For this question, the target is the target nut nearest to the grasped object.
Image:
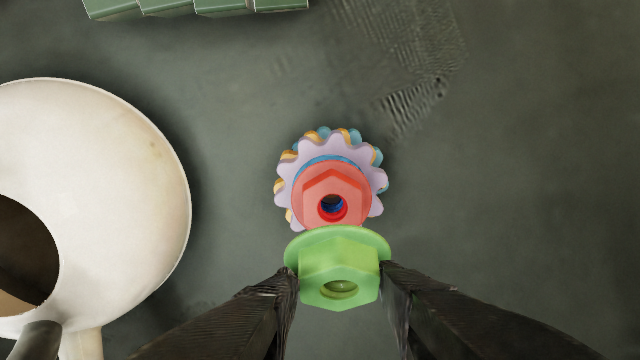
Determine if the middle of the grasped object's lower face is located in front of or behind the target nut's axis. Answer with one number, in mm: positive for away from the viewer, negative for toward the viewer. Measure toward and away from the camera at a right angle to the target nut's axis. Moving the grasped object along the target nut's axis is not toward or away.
1.8
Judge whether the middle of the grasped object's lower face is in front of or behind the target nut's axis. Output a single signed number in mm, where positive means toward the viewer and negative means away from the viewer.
-1.8
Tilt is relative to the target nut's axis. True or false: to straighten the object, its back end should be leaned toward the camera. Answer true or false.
true
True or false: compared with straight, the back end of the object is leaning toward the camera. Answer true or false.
false
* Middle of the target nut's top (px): [332, 208]
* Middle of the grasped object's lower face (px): [337, 255]
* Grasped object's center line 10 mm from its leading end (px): [338, 282]
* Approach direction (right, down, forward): [-0.01, -0.29, 0.96]
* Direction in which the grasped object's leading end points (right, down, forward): [-0.02, -0.73, 0.68]
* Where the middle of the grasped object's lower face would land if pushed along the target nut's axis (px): [332, 212]
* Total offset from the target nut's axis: 1.8 mm
